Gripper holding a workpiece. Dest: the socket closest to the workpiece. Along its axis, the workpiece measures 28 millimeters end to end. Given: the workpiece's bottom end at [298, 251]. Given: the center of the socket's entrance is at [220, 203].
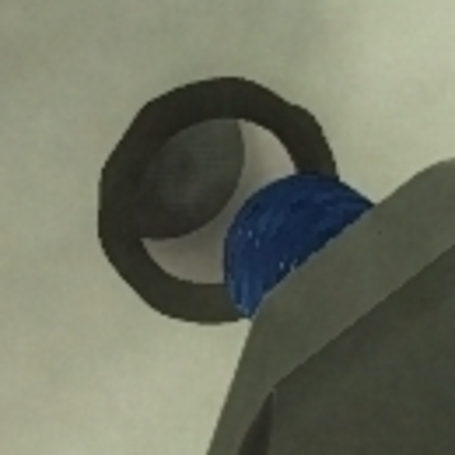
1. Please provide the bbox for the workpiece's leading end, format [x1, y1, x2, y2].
[217, 169, 377, 332]
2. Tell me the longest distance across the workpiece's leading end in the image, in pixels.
169 px
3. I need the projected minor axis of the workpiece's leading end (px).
155 px
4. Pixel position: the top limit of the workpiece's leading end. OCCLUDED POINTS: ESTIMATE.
[295, 169]
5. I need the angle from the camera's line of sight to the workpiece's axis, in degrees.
23 degrees
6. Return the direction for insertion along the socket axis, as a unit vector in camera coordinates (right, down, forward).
[-0.40, -0.28, 0.87]
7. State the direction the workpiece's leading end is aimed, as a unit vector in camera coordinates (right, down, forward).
[-0.39, -0.27, 0.88]
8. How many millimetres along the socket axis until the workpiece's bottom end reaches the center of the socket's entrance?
5.2 mm
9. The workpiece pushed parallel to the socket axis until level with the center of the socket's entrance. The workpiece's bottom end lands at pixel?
[265, 225]
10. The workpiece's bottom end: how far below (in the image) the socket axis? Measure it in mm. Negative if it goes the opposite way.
+1.4
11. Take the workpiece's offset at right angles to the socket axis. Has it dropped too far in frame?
Yes
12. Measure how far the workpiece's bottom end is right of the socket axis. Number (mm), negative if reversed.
+2.3
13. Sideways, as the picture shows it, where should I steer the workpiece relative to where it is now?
Further left
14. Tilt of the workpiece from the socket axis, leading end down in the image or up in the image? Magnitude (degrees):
down, 1 degree
